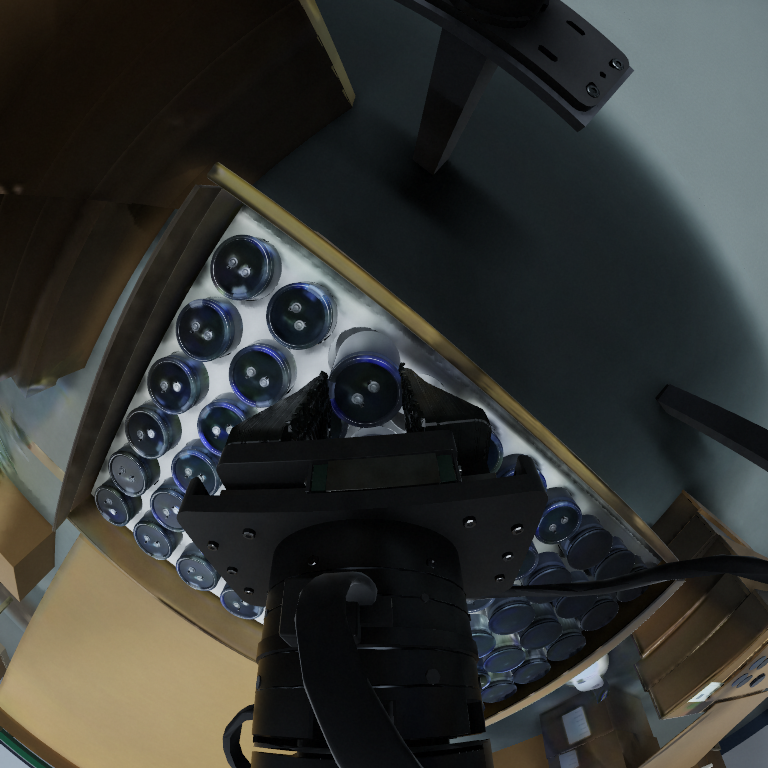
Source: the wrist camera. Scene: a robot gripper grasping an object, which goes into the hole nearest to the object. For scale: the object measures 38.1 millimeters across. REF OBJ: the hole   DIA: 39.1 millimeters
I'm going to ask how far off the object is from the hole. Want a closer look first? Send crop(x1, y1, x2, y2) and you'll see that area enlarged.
crop(300, 280, 440, 420)
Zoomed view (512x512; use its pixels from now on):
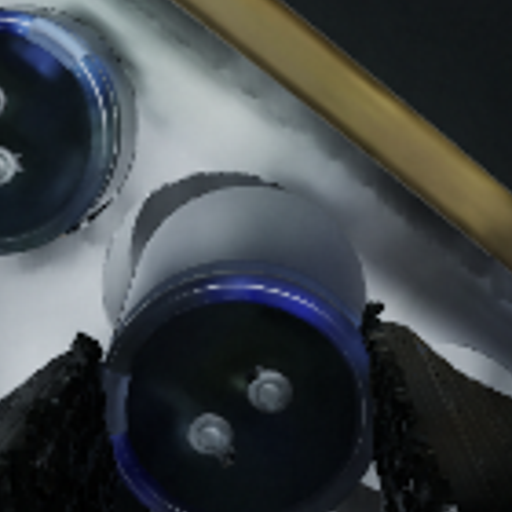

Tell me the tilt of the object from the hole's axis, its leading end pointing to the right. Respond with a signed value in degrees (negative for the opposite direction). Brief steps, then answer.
Leading end at [249, 297]
50 mm back along its center line: [239, 416]
If it were straight, that would be at [232, 373]
The difference has a component of 6.0 px to the right
At about 7.66 px/mm, that's 6.0 / 7.66 = 0.8 mm
Its rear end leans asin(0.8 / 50) = 1° that way, so its leading end points to the left
Final answer: -1

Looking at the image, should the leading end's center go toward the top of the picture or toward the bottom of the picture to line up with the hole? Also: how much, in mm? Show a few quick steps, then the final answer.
Leading end at [249, 297], hole at [220, 289]
Gap along the axis ≈ 4.4 mm
Pushed straight in, it lands at [250, 292]
Its miss has a component of 2.7 px toward the bottom of the picture
Scale that way ≈ 5.87 px/mm
Offset = 2.7 / 5.87 = 0.5 mm
Final answer: up, 0.5 mm

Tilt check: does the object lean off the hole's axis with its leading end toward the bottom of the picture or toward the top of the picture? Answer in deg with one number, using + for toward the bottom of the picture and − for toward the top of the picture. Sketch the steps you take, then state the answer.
Leading end at [249, 297]
50 mm back along its center line: [239, 416]
If it were straight, that would be at [232, 373]
The difference has a component of 43.9 px toward the bottom of the picture
At about 7.4 px/mm, that's 43.9 / 7.4 = 5.9 mm
Its rear end leans asin(5.9 / 50) = 7° that way, so its leading end points toward the top of the picture
Final answer: -7

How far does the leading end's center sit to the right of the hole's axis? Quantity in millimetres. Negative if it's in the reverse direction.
5.1

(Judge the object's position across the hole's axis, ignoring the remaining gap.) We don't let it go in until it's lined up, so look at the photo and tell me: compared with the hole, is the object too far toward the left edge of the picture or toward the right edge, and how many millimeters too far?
Toward the right edge, 5.1 mm

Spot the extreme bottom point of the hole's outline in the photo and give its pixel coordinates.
[222, 404]

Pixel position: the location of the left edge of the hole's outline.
[102, 289]

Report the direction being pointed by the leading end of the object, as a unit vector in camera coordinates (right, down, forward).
[-0.01, -0.37, 0.93]
